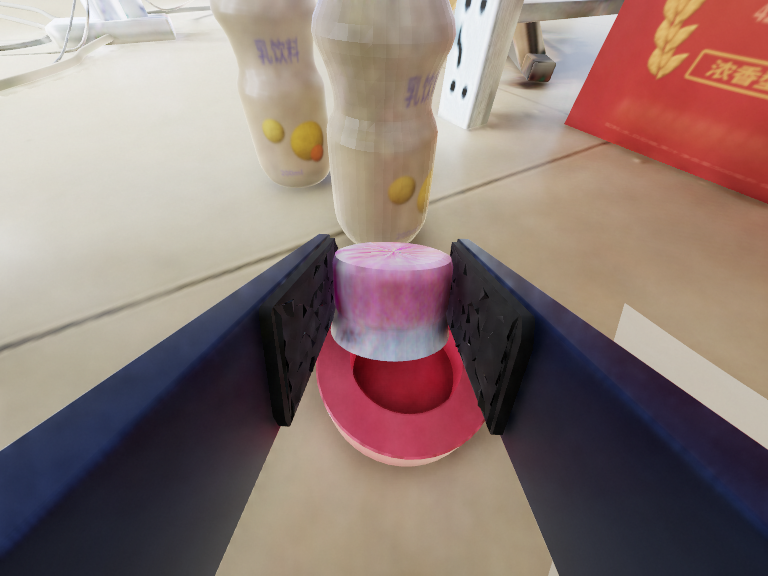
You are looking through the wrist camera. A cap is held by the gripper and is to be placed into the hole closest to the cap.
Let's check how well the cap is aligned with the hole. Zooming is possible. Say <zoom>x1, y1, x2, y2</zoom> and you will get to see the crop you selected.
<zoom>300, 220, 560, 480</zoom>
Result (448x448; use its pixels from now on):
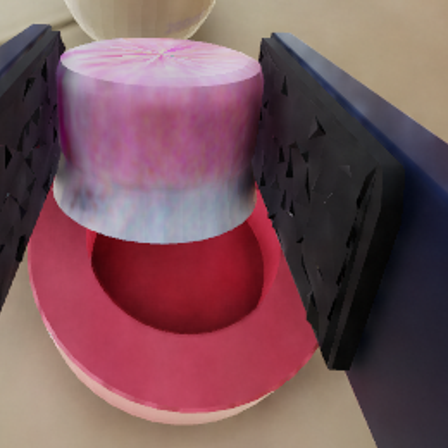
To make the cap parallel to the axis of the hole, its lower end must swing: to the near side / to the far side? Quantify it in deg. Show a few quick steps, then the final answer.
If it were straight, the cap would be seen about 31° from end-on
It's seen about 61° from end-on
Its top leans 61 - 31 = 30° to the far side, so its lower end points to the near side
Final answer: 30 degrees to the far side
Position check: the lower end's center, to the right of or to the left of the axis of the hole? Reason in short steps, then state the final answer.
Lower end at (154, 182), hole at (182, 231)
Gap along the axis ≈ 15.4 mm
Pushed straight in, it lands at (152, 219)
Its miss has a component of 32.1 px left
Scale that way ≈ 4.6 px/mm
Offset = 32.1 / 4.6 = 7.0 mm
Final answer: left
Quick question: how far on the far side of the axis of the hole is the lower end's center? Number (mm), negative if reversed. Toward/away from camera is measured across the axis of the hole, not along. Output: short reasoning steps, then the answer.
Lower end at (154, 182), hole at (182, 231)
Gap along the axis ≈ 15.4 mm
Pushed straight in, it lands at (152, 219)
Its miss has a component of 7.2 px to the far side
Scale that way ≈ 4.22 px/mm
Offset = 7.2 / 4.22 = 1.7 mm
Final answer: +1.7
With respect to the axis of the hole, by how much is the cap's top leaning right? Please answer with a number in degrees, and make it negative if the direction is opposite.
-4
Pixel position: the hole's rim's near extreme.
(171, 333)
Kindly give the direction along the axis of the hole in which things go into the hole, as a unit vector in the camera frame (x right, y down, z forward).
[-0.02, 0.63, 0.78]
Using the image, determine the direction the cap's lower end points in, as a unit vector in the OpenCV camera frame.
[-0.04, 0.94, 0.35]
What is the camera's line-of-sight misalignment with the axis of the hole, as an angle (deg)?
26
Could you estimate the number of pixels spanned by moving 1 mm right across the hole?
4.6
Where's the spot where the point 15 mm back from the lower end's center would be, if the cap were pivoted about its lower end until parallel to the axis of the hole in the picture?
(158, 136)
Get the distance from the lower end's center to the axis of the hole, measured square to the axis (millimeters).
7.2
